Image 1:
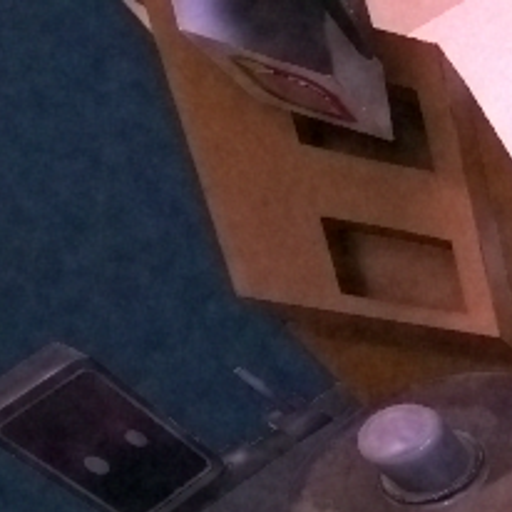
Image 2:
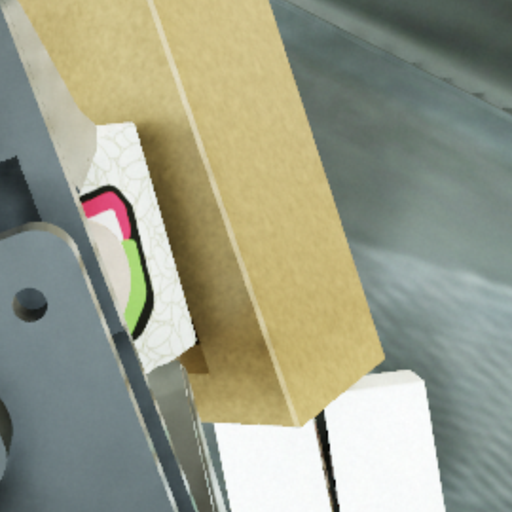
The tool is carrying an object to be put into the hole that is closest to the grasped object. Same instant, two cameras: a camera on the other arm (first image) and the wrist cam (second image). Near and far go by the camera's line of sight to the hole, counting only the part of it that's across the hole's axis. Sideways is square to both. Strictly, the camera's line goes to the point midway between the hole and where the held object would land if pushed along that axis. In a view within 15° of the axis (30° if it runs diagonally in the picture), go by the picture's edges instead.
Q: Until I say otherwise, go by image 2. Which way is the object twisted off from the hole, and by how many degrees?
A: Clockwise, 5°
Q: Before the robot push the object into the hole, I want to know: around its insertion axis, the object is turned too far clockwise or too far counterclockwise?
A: Too far clockwise
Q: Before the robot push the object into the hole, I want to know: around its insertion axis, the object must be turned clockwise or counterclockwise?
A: Counterclockwise
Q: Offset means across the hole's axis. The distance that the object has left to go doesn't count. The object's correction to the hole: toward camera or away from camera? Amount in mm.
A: Away from camera, 8 mm.
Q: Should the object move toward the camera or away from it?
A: away
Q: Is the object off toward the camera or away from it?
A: toward
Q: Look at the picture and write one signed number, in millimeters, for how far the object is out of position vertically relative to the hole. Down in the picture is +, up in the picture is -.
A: -5 mm
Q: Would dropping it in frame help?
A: Yes
